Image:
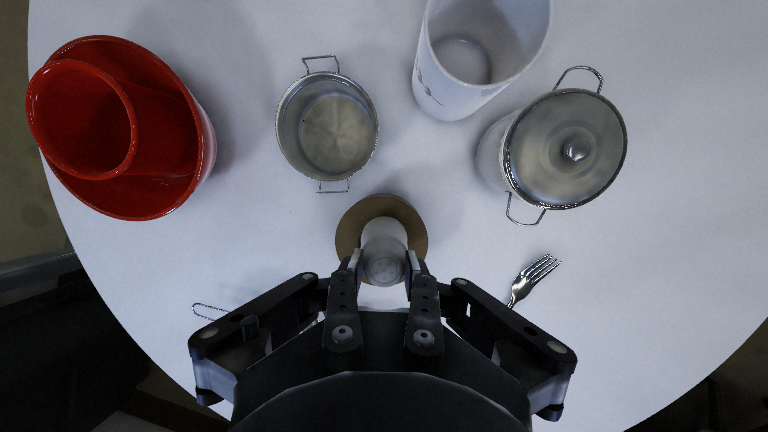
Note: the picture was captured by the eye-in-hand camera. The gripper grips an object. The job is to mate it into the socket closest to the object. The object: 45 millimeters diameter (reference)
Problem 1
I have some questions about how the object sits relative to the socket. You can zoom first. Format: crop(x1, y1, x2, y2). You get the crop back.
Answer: crop(340, 180, 440, 280)
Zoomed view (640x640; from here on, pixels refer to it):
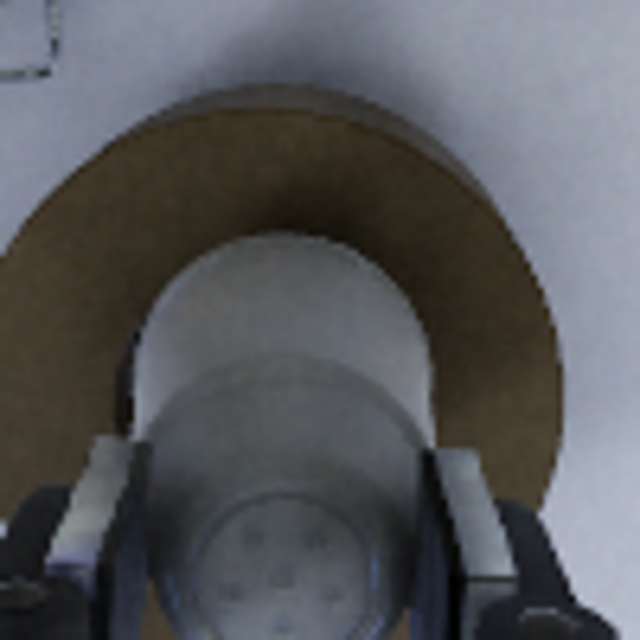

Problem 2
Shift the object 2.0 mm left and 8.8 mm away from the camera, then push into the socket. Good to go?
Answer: Not yet. Swing the object's back end 3° left, pivoting on its leading end. Then make that move, and guide it straight in.
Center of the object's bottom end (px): (282, 374)
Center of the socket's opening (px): (263, 406)
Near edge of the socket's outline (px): (289, 261)
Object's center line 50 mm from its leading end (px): (283, 505)
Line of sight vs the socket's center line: 18°
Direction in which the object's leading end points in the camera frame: [0.00, -0.22, 0.98]
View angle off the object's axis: 18°

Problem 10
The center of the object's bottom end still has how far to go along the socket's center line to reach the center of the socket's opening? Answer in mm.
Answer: Unclear from this far: about 6 to 31 mm. A closer look would help.
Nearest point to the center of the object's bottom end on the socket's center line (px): (259, 425)
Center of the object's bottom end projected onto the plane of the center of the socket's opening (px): (285, 357)
